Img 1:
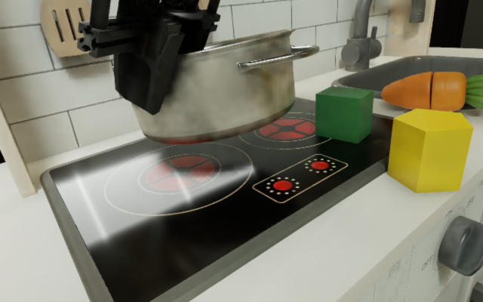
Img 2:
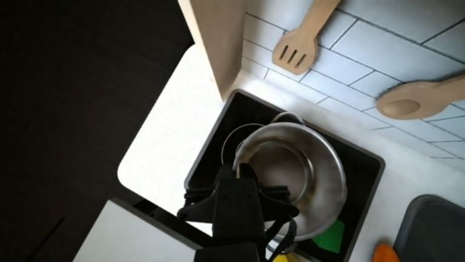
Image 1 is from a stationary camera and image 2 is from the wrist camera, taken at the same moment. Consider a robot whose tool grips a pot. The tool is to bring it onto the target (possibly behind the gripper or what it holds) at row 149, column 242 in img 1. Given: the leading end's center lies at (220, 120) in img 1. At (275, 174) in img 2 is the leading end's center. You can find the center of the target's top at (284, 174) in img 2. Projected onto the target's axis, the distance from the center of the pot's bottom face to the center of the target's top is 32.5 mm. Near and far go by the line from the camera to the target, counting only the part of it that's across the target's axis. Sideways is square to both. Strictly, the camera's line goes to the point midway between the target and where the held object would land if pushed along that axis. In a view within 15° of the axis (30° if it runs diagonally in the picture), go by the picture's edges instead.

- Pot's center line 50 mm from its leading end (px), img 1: (205, 50)
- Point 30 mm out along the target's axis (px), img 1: (238, 114)
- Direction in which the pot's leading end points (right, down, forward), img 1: [0.19, 0.92, 0.35]
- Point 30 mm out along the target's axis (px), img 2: (290, 177)
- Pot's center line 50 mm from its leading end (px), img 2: (288, 176)
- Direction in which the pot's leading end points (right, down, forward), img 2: [0.00, 0.24, 0.97]
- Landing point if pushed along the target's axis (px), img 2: (270, 171)
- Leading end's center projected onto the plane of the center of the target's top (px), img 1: (225, 160)
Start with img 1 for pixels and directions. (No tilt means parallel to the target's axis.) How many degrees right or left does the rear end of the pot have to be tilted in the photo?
5.4° right.
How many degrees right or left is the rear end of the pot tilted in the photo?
5.4° left.
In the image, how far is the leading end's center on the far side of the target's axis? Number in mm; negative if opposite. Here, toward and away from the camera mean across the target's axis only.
-17.1
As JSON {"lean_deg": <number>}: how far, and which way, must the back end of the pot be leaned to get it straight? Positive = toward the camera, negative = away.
{"lean_deg": 4.3}
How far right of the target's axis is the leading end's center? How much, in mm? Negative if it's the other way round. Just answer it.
-13.9
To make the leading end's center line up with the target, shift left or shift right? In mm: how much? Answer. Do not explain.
Right, 13.9 mm
